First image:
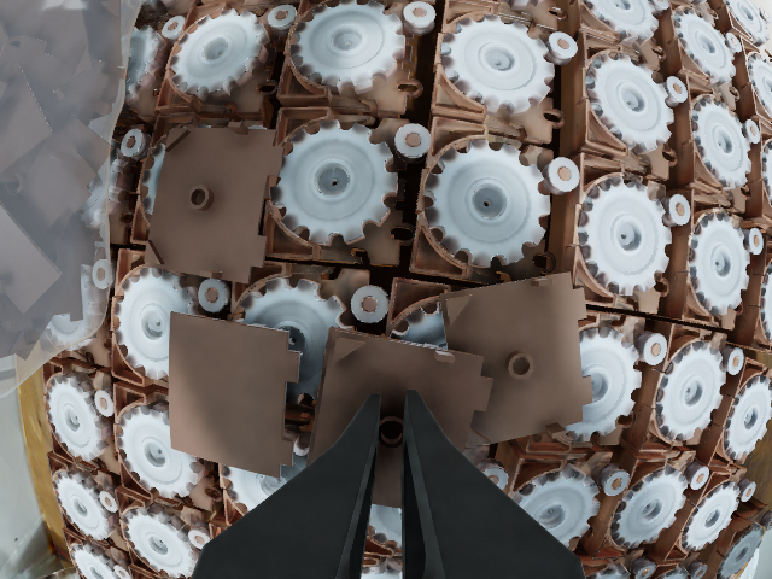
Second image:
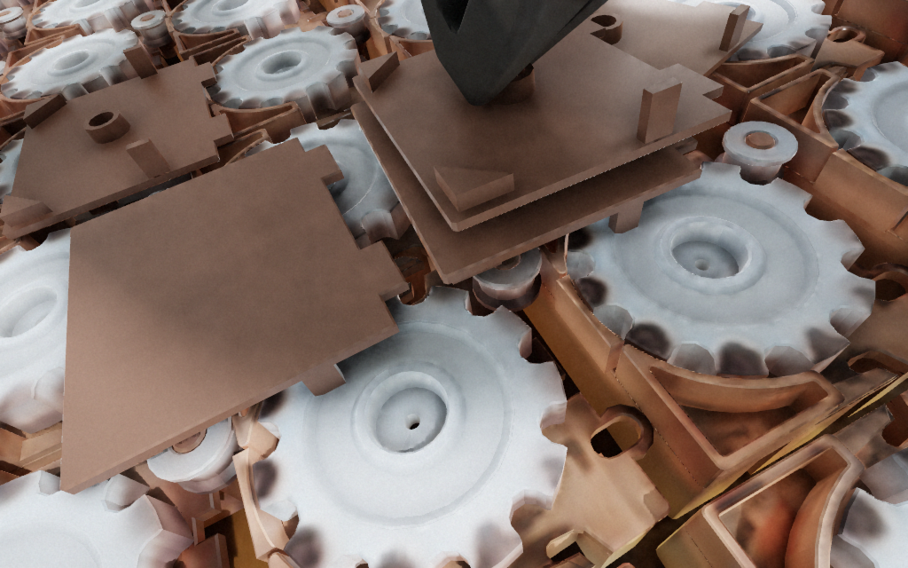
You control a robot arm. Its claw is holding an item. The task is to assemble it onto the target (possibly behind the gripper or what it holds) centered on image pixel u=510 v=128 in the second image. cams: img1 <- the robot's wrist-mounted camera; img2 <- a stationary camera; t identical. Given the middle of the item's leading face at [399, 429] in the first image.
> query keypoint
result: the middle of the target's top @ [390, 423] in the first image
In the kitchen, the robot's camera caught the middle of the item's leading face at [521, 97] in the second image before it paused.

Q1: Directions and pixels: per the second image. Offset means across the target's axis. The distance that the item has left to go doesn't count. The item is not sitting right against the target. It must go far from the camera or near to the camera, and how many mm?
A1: Near to the camera, by 2 mm.

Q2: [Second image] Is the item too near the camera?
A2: No

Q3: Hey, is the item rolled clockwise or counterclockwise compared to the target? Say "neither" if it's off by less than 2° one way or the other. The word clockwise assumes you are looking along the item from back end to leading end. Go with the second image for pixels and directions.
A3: neither

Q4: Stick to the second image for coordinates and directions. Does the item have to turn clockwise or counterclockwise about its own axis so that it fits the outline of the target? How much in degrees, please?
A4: Clockwise, 1°

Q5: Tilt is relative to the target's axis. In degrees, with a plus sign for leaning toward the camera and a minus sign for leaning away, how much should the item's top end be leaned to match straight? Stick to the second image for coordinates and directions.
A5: +4°

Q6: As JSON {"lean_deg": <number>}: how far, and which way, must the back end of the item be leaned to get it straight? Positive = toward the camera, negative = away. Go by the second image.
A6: {"lean_deg": 4}

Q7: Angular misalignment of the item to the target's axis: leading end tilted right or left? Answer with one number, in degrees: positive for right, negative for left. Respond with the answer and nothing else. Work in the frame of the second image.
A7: 1

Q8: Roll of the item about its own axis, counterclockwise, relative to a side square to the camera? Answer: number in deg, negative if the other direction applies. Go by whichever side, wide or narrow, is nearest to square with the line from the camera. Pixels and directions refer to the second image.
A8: 27
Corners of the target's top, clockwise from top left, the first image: [328, 325], [487, 356], [446, 503], [303, 476]
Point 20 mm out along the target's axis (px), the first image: [388, 448]
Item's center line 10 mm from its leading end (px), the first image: [399, 440]
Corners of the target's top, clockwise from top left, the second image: [347, 105], [553, 31], [727, 159], [442, 280]
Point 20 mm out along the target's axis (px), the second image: [505, 24]
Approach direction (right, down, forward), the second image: [0.14, 0.61, 0.78]
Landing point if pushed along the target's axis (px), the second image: [522, 122]
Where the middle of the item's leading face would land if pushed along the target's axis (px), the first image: [399, 423]

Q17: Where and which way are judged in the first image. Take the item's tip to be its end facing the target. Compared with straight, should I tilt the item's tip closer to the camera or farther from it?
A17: Closer to the camera.
